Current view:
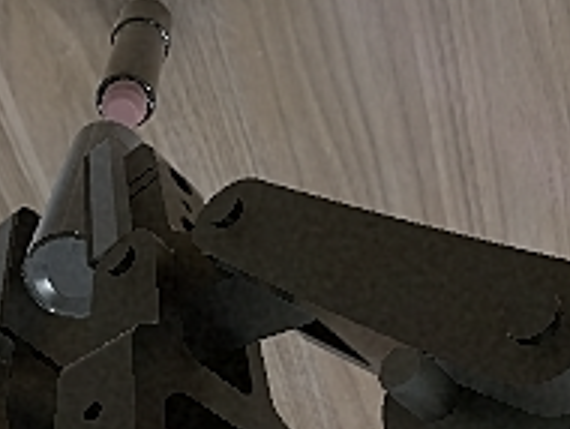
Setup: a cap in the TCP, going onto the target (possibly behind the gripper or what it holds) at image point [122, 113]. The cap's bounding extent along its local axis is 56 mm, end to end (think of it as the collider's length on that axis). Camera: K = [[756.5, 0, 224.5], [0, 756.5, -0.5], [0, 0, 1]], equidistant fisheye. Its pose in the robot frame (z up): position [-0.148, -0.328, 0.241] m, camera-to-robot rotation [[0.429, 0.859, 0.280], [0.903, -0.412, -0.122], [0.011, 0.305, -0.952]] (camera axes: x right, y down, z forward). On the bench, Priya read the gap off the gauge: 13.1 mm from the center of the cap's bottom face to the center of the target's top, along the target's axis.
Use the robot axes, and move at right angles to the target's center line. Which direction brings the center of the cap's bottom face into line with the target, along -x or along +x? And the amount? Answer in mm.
-x, 3.8 mm
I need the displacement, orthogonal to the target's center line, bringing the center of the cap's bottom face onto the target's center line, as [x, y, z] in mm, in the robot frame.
[-3.8, 4.3, 0.0]
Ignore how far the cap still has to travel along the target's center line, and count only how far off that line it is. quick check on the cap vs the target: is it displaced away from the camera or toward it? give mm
away from the camera, 5.7 mm
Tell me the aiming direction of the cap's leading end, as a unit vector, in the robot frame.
[0.10, -0.08, -0.99]
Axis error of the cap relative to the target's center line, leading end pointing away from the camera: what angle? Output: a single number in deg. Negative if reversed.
7
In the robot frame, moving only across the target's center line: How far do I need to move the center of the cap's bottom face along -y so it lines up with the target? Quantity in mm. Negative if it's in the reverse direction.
-4.3
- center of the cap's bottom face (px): [108, 156]
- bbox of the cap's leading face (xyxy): [70, 120, 146, 191]
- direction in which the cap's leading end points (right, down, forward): [-0.04, -0.19, 0.98]
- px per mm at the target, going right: 3.9
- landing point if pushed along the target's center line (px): [114, 131]
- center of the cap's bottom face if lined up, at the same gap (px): [116, 137]
